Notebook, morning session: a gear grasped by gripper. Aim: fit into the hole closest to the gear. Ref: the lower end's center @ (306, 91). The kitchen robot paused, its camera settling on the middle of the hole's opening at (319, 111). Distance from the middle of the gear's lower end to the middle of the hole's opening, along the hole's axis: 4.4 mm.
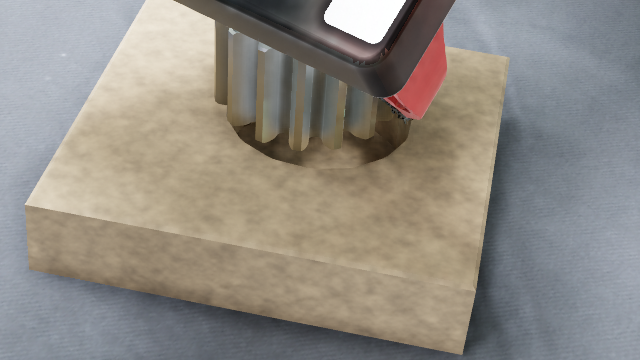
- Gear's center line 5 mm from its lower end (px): (307, 74)
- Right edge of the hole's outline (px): (411, 121)
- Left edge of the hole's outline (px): (226, 102)
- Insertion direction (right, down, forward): [-0.09, 0.78, 0.62]
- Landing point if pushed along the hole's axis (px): (304, 107)

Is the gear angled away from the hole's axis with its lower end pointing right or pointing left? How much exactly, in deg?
Right, 1°

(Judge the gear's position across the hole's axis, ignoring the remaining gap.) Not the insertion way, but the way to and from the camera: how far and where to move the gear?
1.1 mm closer to the camera

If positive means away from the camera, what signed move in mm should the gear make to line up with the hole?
-1.1 mm

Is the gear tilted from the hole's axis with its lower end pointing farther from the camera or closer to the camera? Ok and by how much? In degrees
Farther, 4°

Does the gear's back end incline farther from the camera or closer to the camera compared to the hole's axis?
Closer
